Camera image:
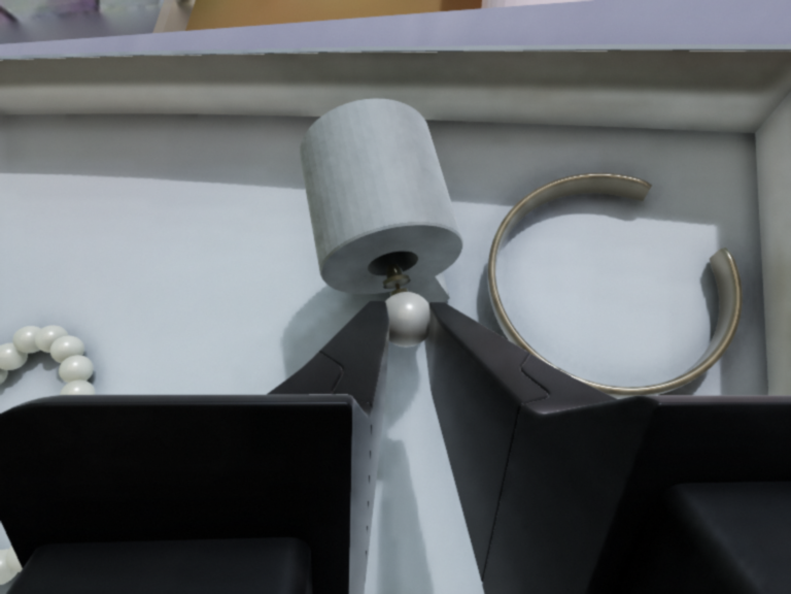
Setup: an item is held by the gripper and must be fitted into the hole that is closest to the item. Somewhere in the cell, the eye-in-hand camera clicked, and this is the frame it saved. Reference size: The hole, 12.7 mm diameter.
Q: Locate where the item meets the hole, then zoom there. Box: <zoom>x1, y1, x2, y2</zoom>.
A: <zoom>290, 210, 440, 360</zoom>
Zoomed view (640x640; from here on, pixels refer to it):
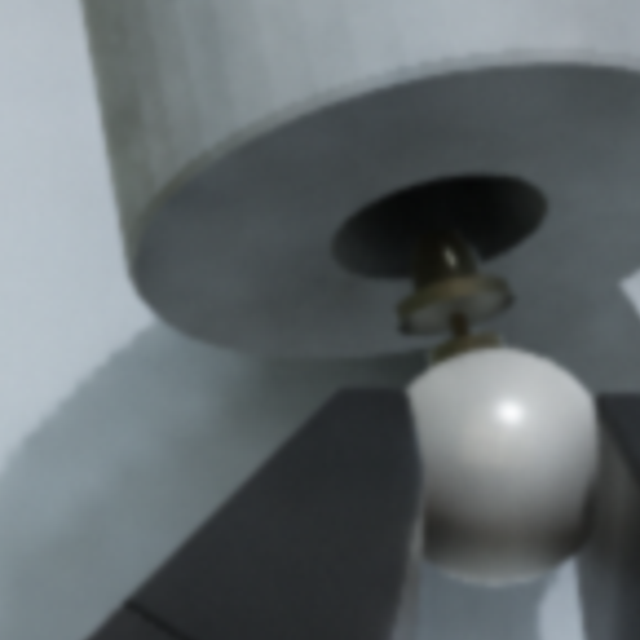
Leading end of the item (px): (434,232)
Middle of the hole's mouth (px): (439,229)
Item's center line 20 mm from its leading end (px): (523,571)
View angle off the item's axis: 72 degrees
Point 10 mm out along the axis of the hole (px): (477,389)
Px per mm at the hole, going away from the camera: 7.5
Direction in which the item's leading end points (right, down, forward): [-0.24, -0.94, 0.25]

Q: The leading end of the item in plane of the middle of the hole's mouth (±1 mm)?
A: Yes
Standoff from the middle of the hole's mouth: 0.0 cm
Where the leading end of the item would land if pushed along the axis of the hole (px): (433,227)

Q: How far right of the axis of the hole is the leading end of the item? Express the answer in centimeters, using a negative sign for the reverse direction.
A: 0.0

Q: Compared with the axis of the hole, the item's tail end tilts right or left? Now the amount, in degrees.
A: Right, 1 degree

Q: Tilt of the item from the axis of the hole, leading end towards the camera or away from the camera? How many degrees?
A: Towards, 7 degrees

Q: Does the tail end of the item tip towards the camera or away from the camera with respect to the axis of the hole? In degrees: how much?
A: Away, 7 degrees
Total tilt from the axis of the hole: 7 degrees
